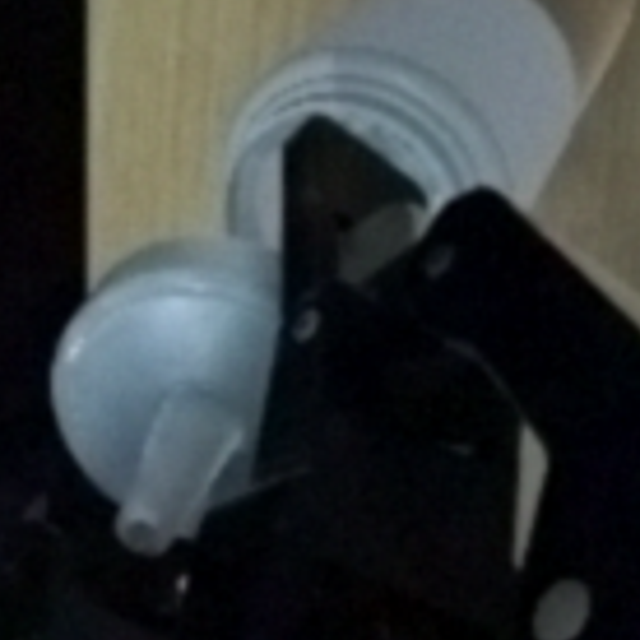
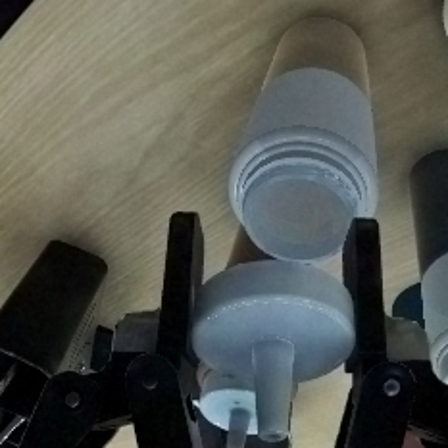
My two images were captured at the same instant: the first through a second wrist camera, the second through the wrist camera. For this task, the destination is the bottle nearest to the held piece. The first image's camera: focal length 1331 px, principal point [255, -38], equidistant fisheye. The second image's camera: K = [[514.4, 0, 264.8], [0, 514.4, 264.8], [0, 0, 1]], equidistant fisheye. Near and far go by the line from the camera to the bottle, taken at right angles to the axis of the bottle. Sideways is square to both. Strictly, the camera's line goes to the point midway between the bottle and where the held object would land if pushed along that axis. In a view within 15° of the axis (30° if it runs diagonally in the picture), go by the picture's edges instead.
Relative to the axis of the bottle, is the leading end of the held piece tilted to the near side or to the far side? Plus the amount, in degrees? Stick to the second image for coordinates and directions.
Near side, 5.9°

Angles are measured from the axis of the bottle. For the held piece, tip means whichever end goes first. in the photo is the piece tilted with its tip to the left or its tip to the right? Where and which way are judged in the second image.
left

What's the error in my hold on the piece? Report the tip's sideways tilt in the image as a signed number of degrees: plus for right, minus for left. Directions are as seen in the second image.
-7.5°

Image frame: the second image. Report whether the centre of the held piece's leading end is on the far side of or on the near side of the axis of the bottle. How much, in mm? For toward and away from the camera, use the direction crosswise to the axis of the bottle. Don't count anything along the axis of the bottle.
Far side, 2.5 mm

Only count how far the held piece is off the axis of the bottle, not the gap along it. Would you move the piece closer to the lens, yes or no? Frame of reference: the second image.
Yes
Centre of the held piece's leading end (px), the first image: [225, 375]
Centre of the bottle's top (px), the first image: [328, 234]
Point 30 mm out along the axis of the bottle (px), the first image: [244, 331]
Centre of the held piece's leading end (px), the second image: [273, 312]
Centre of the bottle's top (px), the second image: [298, 221]
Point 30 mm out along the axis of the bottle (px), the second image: [288, 292]
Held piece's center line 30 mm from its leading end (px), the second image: [272, 422]
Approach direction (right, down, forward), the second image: [0.13, -0.67, 0.73]
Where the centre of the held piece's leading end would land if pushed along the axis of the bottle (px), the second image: [287, 226]
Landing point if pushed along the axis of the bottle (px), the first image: [325, 257]
